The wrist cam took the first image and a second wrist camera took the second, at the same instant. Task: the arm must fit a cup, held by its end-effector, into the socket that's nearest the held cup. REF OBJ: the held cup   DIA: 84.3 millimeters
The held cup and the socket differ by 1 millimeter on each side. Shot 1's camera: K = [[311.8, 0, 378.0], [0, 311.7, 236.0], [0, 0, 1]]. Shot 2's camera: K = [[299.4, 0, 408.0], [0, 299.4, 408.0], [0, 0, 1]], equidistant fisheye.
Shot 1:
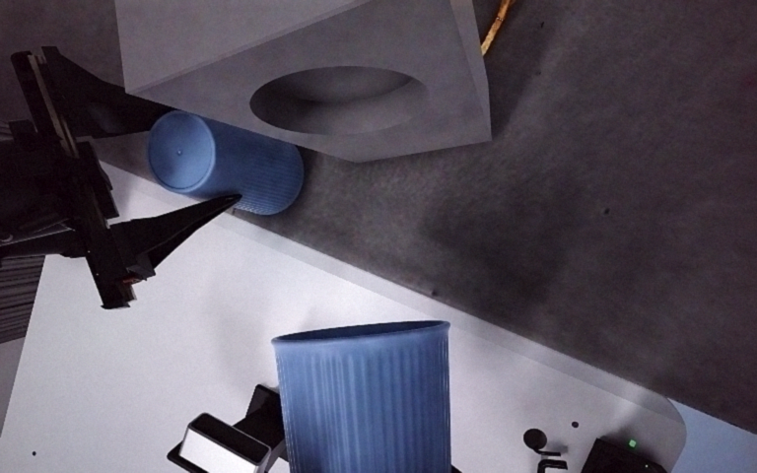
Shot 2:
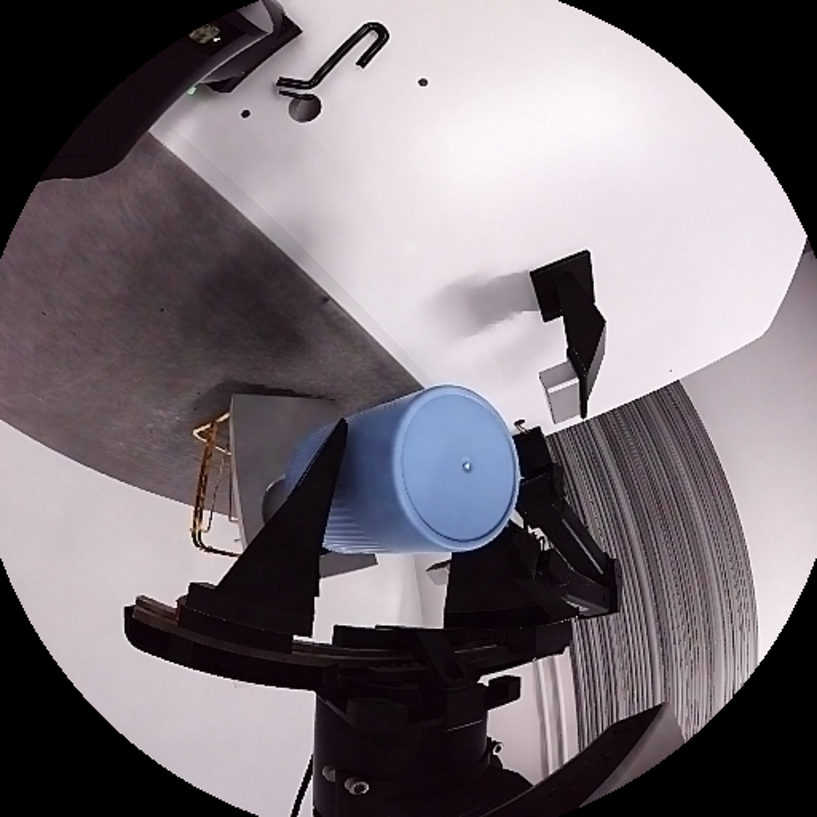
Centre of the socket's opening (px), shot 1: (343, 109)
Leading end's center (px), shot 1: (362, 328)
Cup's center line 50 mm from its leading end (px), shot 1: (370, 443)
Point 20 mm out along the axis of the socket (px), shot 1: (346, 150)
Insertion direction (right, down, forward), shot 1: [-0.08, -1.00, -0.05]
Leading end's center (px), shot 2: (351, 486)
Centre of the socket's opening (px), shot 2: (306, 513)
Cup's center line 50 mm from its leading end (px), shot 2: (387, 480)
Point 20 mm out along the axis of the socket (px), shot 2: (313, 508)
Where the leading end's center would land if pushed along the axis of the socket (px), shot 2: (304, 521)
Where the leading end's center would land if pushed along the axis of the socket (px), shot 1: (343, 103)
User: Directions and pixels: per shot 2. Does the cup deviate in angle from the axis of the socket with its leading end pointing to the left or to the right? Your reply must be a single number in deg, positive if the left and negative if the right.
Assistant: -1
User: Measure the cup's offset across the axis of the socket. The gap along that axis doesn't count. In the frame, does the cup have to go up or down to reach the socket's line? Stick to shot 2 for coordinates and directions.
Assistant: It has to go up in the frame.
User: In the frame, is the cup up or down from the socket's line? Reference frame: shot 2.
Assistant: It's down from the line in the frame.
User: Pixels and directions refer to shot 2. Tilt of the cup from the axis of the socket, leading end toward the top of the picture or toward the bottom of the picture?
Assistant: Up
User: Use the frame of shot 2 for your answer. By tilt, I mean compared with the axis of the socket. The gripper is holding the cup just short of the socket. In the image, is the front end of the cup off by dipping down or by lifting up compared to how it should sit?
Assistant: up
